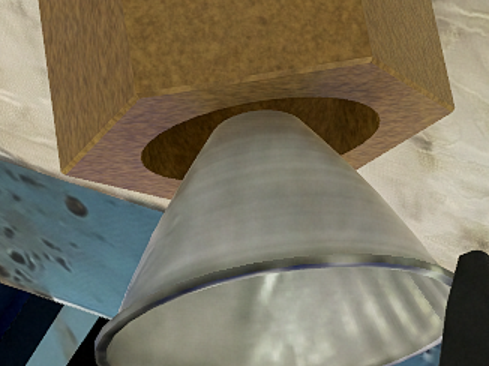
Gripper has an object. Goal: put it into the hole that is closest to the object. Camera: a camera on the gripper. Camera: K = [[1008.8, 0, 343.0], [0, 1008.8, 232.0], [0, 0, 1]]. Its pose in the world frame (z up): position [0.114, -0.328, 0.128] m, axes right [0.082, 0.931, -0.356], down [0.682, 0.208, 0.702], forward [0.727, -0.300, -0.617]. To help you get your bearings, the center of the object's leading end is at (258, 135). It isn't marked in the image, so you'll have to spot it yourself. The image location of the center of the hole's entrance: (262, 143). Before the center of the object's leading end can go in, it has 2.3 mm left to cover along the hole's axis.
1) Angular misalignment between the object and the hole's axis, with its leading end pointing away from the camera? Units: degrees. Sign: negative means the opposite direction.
+11.7

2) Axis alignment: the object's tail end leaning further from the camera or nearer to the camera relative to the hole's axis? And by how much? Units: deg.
nearer, 11.7 degrees

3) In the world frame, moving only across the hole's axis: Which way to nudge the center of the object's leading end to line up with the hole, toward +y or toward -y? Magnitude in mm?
-y, 3 mm

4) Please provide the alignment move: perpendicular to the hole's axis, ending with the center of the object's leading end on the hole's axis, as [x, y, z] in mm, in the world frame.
[9.3, -2.6, -4.9]

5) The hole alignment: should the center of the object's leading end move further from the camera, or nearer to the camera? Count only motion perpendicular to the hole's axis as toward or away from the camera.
further

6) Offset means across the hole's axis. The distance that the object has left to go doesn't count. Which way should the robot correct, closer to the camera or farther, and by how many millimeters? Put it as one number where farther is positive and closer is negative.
+11 mm

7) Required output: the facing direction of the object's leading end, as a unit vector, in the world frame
[-0.33, -0.46, -0.83]

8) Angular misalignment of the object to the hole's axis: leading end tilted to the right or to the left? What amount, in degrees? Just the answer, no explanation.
right, 1.5 degrees

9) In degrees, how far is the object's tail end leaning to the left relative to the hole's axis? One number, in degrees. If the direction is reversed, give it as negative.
+1.5
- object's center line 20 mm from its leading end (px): (276, 262)
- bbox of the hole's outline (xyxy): [140, 96, 380, 181]
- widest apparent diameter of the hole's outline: 242 px
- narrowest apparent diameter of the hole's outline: 76 px
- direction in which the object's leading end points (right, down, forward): [-0.16, -0.90, 0.41]
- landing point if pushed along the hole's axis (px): (255, 120)
